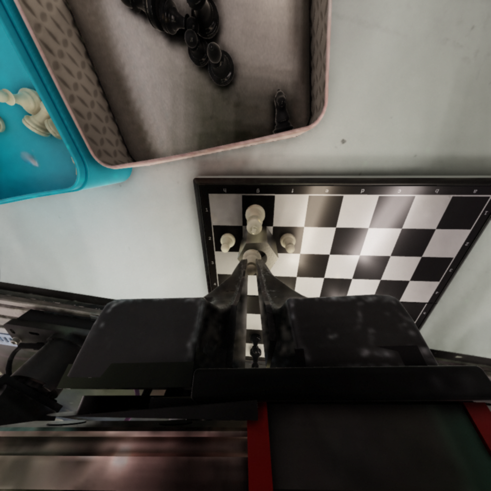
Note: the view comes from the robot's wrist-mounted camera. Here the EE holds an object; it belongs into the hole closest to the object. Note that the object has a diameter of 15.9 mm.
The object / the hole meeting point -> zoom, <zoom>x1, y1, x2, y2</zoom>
<zoom>190, 200, 290, 300</zoom>
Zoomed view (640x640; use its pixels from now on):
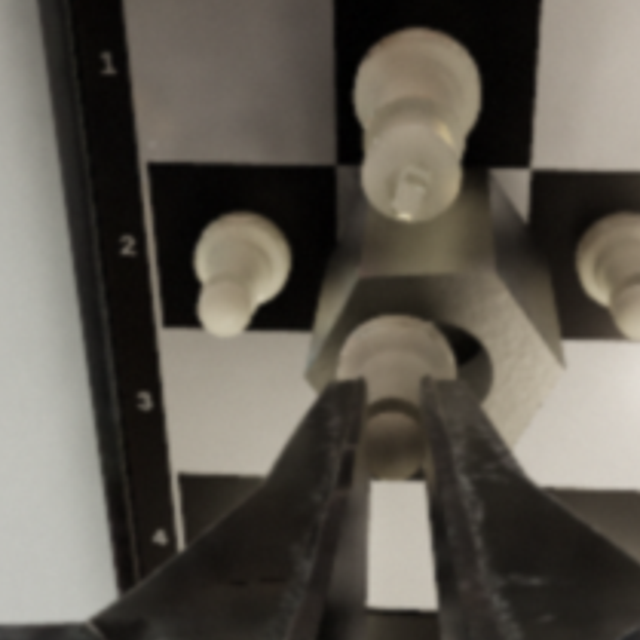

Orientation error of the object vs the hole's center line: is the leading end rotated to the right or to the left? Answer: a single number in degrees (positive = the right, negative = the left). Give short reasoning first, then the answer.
Leading end at [397, 364]
20 mm back along its center line: [391, 445]
If it were straight, that would be at [391, 448]
The difference has a component of 0.7 px to the right
At about 8.2 px/mm, that's 0.7 / 8.2 = 0.1 mm
Its rear end leans asin(0.1 / 20) = 0° that way
Answer: 0

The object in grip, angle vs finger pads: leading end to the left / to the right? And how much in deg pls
Right, 3 degrees

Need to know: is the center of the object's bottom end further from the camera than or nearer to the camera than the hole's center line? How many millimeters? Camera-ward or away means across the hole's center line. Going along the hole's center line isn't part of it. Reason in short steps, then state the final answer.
Leading end at [397, 364], hole at [433, 374]
Gap along the axis ≈ 2.7 mm
Pushed straight in, it lands at [398, 355]
Its miss has a component of 17.6 px nearer to the camera
Scale that way ≈ 6.15 px/mm
Offset = 17.6 / 6.15 = 2.9 mm
Answer: Nearer, 2.9 mm
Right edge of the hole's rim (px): [493, 377]
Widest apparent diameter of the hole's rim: 120 px
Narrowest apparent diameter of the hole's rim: 102 px
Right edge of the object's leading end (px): [455, 367]
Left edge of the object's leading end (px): [339, 362]
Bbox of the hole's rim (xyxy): [373, 322, 493, 424]
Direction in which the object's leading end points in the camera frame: [0.07, -0.44, 0.90]
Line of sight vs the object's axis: 30 degrees
